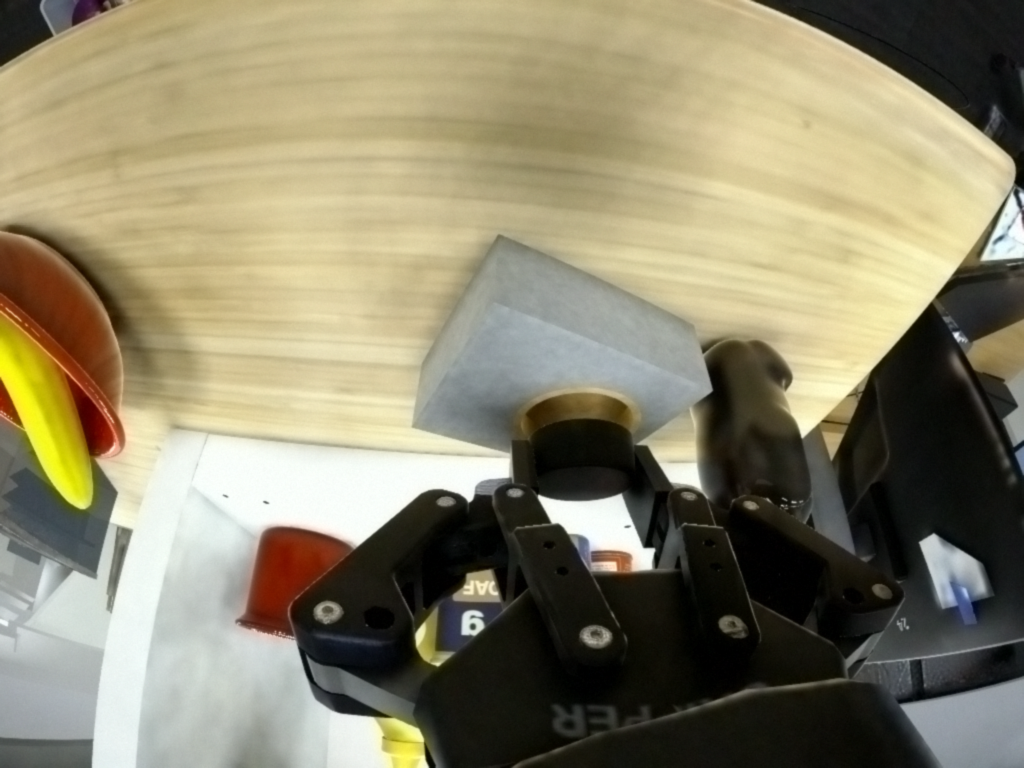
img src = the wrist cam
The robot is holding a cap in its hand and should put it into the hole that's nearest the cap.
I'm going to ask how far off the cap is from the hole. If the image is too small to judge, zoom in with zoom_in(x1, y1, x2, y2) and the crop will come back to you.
zoom_in(440, 310, 690, 560)
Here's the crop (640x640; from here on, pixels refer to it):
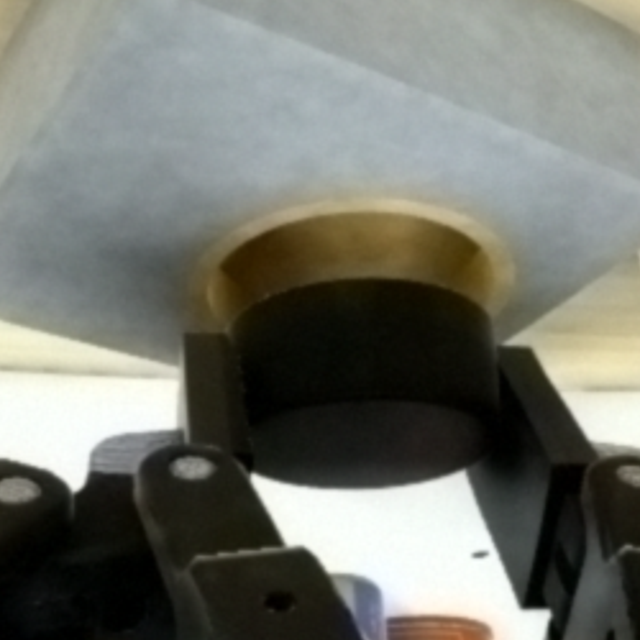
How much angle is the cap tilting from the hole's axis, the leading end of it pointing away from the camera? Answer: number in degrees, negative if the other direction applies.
-3
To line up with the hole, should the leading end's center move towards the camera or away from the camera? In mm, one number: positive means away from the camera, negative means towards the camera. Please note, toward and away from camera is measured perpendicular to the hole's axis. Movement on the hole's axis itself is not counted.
6
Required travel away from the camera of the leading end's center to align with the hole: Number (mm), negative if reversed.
6
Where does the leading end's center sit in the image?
[359, 340]
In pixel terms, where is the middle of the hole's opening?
[352, 293]
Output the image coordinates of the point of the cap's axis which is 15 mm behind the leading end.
[362, 438]
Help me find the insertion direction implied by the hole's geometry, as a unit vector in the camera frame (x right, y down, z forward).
[0.02, -0.81, 0.59]
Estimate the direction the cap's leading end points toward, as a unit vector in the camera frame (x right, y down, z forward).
[0.03, -0.84, 0.54]
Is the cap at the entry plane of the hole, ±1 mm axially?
no
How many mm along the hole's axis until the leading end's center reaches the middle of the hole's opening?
12 mm
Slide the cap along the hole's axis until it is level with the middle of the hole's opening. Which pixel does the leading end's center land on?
[354, 272]
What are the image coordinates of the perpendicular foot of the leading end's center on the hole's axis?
[356, 360]
